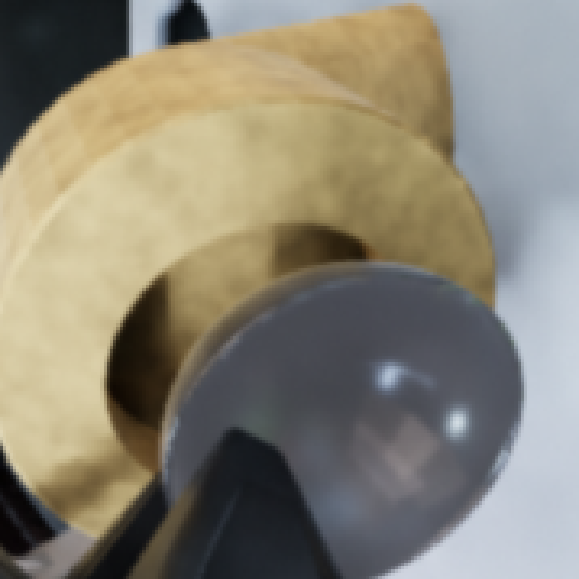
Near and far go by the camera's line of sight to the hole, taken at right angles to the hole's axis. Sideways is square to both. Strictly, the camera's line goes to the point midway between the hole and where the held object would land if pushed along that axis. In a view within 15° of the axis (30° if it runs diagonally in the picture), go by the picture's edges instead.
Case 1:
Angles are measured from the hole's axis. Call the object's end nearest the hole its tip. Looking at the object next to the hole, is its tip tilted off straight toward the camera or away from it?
Its tip is tilted off away from the camera.
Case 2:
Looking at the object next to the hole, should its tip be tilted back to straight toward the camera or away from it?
Its tip should be tilted back toward the camera.
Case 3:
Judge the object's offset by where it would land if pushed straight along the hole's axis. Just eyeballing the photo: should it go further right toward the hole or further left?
It should go further left.
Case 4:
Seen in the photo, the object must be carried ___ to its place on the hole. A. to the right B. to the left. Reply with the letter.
B
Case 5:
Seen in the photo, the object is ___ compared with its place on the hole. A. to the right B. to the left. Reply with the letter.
A
